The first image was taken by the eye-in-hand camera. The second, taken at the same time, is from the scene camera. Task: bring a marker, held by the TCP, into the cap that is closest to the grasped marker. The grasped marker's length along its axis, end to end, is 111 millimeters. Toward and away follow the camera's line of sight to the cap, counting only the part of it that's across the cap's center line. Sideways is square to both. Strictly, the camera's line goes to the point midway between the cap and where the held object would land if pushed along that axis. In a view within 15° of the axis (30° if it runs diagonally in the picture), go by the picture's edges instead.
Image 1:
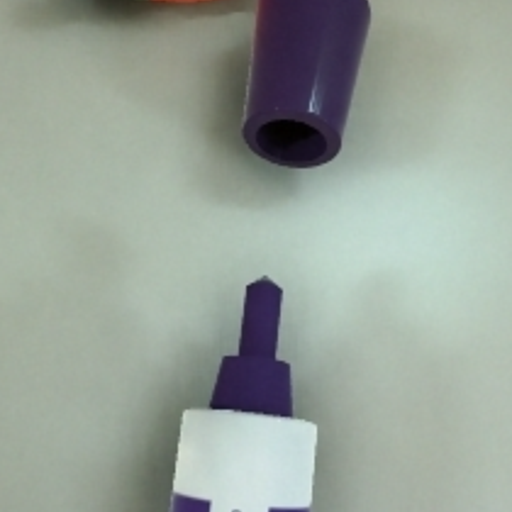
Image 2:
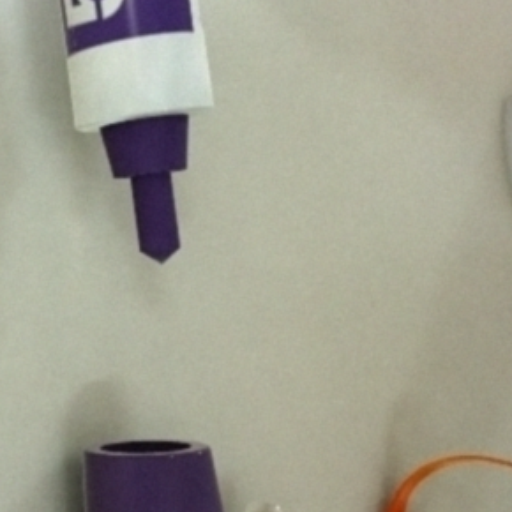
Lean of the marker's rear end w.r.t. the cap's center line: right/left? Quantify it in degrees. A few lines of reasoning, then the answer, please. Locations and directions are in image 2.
Leading end at (162, 264)
30 mm back along its center line: (132, 39)
If it were straight, that would be at (134, 42)
The difference has a component of 2.0 px left
At about 8.18 px/mm, that's 2.0 / 8.18 = 0.2 mm
Its rear end leans asin(0.2 / 30) = 0° that way
Answer: 0°
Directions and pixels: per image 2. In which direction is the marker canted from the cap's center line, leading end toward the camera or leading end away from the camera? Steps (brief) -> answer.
Leading end at (162, 264)
30 mm back along its center line: (132, 39)
If it were straight, that would be at (134, 42)
The difference has a component of 3.5 px toward the camera
At about 1.75 px/mm, that's 3.5 / 1.75 = 2.0 mm
Its rear end leans asin(2.0 / 30) = 4° that way, so its leading end points away from the camera
Answer: away
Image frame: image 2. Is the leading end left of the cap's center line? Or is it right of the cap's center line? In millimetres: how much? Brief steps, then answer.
Leading end at (162, 264), cap at (144, 446)
Gap along the axis ≈ 23.6 mm
Pushed straight in, it lands at (184, 447)
Its miss has a component of 39.9 px right
Scale that way ≈ 8.36 px/mm
Offset = 39.9 / 8.36 = 4.8 mm
Answer: right, 4.8 mm
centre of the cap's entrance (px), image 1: (291, 142)
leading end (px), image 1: (265, 275)
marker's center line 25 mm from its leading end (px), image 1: (245, 465)
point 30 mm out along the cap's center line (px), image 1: (257, 328)
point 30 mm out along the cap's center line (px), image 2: (117, 221)
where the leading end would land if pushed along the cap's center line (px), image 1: (293, 123)
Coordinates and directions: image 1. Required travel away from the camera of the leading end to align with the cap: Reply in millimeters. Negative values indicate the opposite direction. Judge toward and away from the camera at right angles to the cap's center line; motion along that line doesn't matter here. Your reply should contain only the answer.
4.9
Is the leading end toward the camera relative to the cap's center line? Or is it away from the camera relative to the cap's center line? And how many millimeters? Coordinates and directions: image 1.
toward, 4.9 mm
